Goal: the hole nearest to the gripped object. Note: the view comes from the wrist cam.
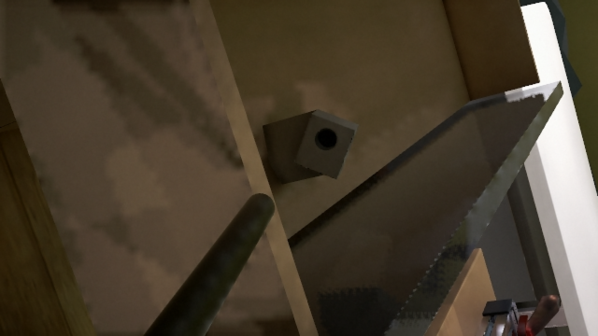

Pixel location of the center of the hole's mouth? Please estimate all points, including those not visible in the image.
(325, 139)

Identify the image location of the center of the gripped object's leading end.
(260, 207)

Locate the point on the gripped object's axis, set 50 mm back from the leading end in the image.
(224, 261)

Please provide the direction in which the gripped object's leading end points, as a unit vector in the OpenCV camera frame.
[0.12, -0.21, 0.97]

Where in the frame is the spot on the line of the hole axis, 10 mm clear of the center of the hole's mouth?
(323, 141)

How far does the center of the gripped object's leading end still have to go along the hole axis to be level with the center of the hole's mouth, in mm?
Hard to tell when looking along the axis: roughly 152 to 191 mm. A side view would help.

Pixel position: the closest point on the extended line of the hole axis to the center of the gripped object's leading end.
(255, 215)

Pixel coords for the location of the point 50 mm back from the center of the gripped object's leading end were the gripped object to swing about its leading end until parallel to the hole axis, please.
(214, 256)

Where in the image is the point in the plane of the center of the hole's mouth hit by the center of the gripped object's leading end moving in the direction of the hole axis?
(328, 135)

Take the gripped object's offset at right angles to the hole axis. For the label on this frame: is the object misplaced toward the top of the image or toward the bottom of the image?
Top

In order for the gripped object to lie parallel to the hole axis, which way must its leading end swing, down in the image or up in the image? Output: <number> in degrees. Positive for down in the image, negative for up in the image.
1

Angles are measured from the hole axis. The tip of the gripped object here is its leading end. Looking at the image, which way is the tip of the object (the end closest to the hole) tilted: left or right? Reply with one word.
left

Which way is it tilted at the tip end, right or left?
left
